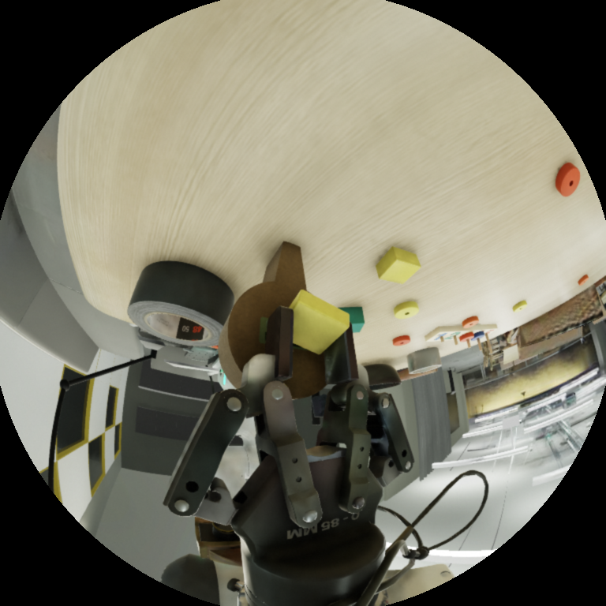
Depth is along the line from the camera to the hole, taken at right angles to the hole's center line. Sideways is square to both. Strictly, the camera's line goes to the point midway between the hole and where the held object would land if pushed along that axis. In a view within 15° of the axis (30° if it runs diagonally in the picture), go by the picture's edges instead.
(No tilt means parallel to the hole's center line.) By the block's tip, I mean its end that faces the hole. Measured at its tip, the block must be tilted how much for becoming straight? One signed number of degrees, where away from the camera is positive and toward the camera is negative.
+8°
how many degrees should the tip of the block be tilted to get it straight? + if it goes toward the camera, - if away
-8°
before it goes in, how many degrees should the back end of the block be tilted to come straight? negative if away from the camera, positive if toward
+8°
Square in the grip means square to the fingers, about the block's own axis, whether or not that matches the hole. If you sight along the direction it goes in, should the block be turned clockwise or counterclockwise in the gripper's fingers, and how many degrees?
Counterclockwise, 18 degrees
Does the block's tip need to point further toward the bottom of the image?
No
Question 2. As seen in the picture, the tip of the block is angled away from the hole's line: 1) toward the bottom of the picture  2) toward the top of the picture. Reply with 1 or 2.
1
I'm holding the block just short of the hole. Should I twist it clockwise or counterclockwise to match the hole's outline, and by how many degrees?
Counterclockwise, 19 degrees.
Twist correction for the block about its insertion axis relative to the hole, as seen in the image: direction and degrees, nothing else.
counterclockwise 19°
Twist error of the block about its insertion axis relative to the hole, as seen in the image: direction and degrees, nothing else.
clockwise 19°
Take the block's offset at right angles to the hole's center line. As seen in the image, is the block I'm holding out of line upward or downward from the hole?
downward
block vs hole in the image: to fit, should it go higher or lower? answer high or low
high
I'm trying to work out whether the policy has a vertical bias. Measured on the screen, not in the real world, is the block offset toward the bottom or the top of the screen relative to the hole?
Bottom
